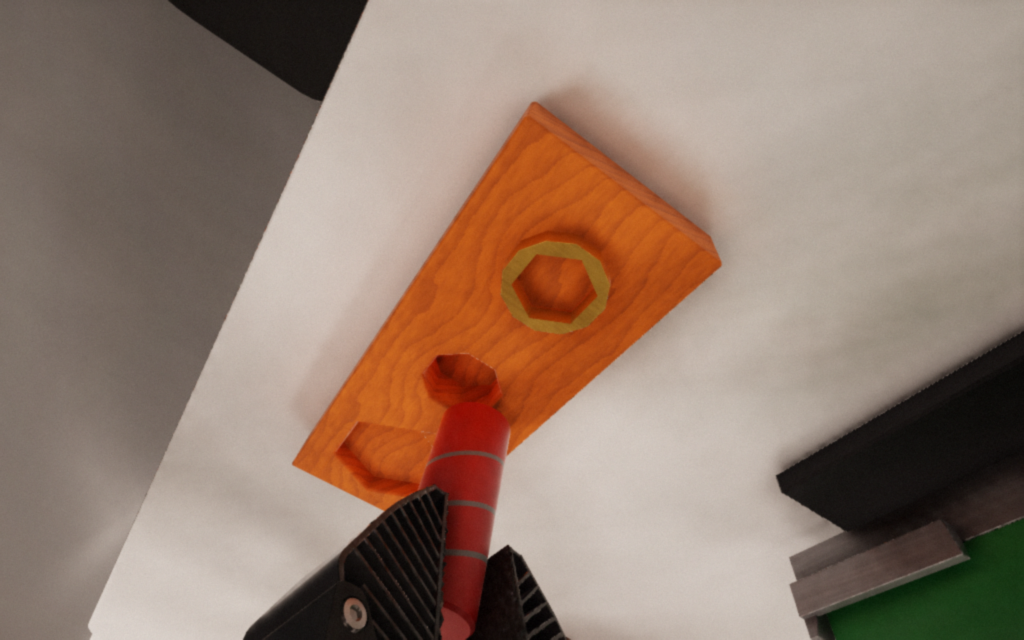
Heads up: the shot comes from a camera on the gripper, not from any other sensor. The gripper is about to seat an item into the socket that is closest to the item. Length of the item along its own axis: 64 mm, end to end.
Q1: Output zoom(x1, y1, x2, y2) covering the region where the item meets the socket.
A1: zoom(340, 310, 610, 580)
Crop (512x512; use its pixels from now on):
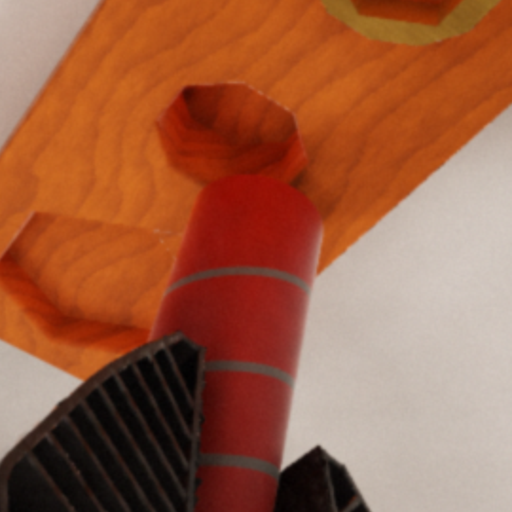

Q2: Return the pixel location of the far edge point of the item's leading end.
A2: [245, 259]

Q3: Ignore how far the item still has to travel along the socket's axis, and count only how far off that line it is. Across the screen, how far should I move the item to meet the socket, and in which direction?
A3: 8.8 mm to the left

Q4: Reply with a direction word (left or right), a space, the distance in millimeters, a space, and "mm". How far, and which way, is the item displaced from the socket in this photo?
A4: right 8.8 mm

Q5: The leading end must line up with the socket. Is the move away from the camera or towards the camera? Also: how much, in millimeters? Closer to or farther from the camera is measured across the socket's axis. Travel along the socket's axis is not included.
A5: towards, 8.4 mm

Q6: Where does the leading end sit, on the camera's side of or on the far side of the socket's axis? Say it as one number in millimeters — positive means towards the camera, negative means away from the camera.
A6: -8.4

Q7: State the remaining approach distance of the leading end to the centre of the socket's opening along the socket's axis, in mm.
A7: 8.2 mm

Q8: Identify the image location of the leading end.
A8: [258, 218]

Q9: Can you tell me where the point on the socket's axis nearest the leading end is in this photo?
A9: [219, 173]

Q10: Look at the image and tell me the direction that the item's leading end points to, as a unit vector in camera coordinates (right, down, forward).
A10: [0.13, -0.58, 0.81]

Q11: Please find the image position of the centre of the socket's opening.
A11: [229, 142]

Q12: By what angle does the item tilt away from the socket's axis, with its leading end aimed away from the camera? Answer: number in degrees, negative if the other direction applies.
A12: -1

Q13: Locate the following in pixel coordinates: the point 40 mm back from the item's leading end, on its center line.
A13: [206, 420]

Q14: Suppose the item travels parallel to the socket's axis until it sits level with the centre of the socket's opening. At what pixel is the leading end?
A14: [266, 186]

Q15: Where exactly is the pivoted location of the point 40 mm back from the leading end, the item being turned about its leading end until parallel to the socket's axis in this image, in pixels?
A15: [206, 419]
